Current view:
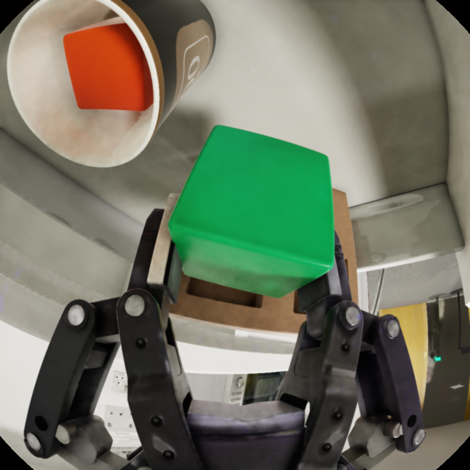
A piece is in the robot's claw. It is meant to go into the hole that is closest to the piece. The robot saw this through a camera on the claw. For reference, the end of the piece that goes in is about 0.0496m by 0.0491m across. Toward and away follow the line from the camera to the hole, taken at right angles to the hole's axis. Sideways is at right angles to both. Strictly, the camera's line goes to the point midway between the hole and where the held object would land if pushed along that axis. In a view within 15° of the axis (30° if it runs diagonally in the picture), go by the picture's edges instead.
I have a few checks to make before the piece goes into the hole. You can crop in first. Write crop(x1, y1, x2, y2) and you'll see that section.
crop(120, 170, 320, 370)
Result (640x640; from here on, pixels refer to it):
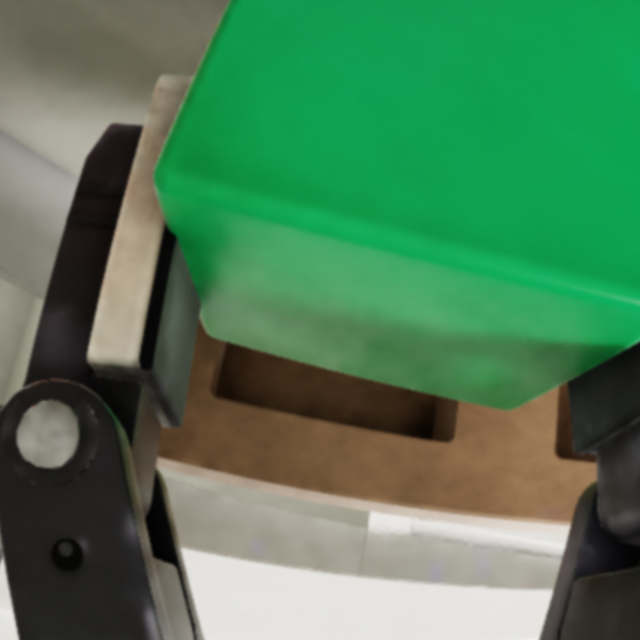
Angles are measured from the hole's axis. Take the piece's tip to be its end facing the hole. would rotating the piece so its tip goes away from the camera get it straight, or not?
no
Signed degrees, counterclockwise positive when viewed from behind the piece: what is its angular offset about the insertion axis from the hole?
-3
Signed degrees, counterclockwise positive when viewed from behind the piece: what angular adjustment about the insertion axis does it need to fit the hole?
+3
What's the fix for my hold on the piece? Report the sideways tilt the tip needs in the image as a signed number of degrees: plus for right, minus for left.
-3°
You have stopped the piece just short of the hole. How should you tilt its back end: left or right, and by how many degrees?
Right, 3°
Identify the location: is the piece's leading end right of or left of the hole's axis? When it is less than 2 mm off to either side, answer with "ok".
ok
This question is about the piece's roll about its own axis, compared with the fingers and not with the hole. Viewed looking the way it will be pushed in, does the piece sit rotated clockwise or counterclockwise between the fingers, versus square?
clockwise
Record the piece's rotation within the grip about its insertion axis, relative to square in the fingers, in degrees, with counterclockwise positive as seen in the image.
-10°
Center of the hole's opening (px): (352, 305)
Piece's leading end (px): (393, 233)
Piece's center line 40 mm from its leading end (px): (447, 87)
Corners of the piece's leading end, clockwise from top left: (289, 79), (548, 147), (514, 414), (201, 337)
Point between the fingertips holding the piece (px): (401, 131)
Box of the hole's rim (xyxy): [207, 176, 476, 443]
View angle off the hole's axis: 22°
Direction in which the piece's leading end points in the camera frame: [-0.12, 0.44, 0.89]
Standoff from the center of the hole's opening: 36.1 mm
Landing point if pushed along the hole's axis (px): (355, 306)
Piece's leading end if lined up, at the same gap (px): (389, 231)
